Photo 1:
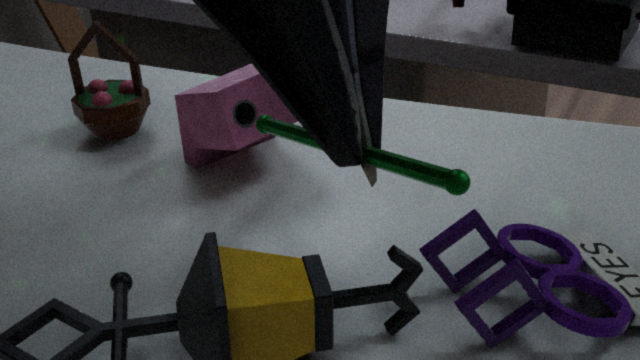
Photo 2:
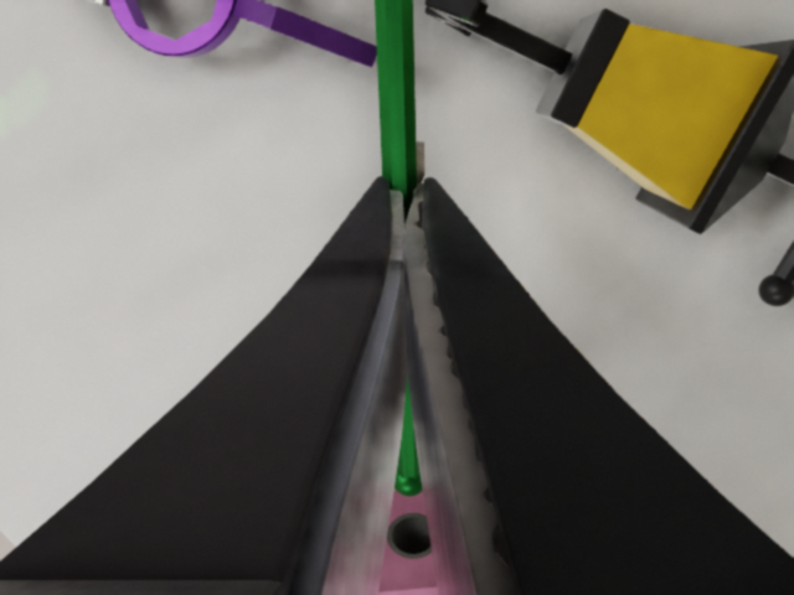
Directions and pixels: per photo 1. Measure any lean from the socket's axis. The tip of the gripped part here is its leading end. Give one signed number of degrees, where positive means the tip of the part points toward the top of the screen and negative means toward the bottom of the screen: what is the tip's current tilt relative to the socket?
9.2
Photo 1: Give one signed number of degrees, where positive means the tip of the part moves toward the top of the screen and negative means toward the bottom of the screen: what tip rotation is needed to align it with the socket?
-9.2
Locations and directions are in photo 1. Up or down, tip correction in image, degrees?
Down 9.2°
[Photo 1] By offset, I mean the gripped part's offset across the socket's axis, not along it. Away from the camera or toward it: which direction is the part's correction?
Toward the camera.
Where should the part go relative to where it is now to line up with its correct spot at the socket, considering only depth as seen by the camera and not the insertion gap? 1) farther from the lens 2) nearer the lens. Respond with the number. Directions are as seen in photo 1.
2
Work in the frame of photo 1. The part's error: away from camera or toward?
Away from the camera.
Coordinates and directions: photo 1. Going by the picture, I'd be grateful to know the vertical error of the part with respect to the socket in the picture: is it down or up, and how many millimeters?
Down, 2.6 mm
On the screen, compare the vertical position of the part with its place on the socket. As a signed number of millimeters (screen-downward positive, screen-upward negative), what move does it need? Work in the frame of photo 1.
-2.6 mm
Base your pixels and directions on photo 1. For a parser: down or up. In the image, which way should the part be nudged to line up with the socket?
up
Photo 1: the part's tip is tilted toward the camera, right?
yes
